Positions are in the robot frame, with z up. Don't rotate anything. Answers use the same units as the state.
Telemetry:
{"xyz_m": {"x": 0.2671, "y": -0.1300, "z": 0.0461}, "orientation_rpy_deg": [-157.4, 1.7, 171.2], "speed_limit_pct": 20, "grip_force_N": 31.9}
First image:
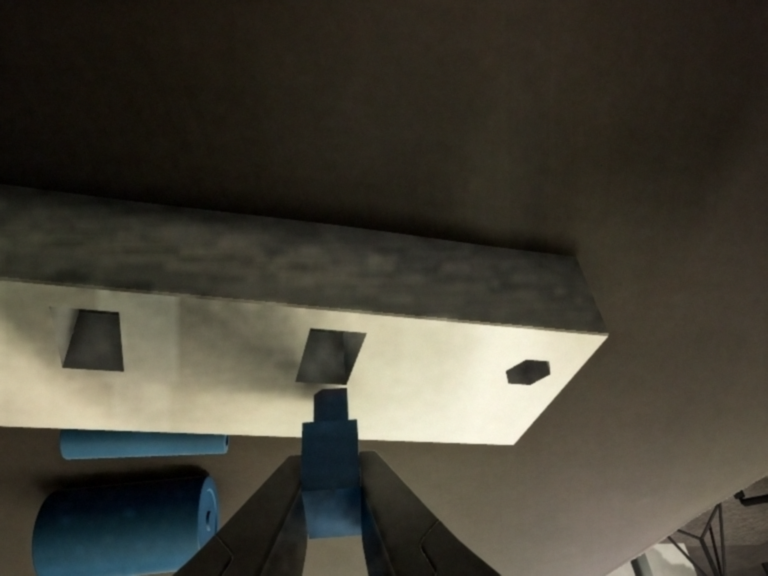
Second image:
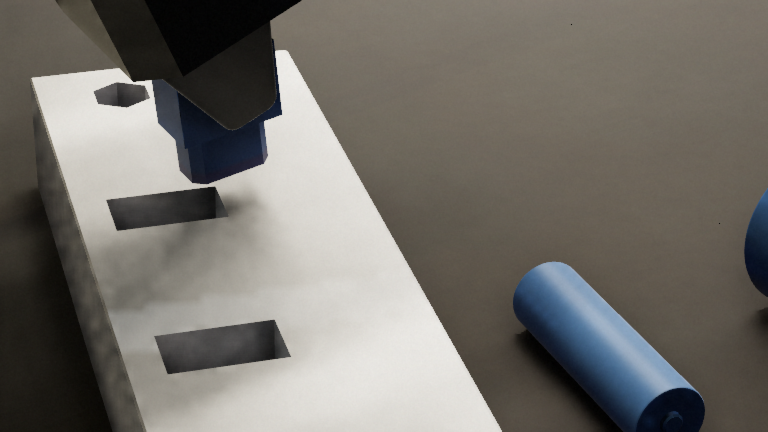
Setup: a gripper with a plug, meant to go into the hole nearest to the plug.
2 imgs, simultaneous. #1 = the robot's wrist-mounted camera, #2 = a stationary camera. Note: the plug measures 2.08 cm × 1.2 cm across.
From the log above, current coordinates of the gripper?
{"x": 0.2671, "y": -0.1300, "z": 0.0461}
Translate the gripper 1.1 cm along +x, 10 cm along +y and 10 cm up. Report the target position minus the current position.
{"x": 0.0110, "y": 0.1000, "z": 0.1000}
